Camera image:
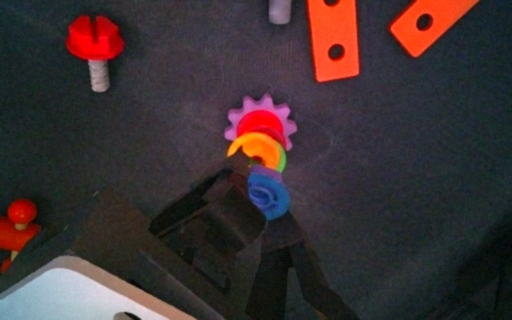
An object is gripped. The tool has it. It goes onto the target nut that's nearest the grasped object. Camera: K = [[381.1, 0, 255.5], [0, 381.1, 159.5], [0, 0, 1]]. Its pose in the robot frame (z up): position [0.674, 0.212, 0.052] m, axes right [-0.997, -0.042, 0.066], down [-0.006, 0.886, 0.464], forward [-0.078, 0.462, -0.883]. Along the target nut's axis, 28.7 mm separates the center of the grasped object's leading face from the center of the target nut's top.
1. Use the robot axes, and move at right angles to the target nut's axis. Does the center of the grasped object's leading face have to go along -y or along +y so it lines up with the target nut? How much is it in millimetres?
+y, 4.8 mm
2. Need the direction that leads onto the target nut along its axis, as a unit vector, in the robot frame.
[0.00, 0.00, -1.00]
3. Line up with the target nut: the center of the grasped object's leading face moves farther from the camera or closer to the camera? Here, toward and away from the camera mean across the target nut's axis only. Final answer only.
Farther
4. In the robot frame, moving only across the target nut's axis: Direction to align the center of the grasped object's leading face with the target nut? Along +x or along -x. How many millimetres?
+x, 1.4 mm
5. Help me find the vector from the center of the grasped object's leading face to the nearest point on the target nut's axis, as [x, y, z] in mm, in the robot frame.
[1.4, 4.8, 0.0]
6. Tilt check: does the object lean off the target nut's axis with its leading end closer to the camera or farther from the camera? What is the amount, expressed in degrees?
Closer, 10°
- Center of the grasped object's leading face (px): [261, 182]
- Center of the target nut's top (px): [255, 165]
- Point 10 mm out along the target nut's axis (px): [256, 173]
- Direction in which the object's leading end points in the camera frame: [0.18, -0.62, 0.76]
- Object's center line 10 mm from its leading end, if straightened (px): [262, 192]
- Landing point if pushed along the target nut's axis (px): [257, 158]
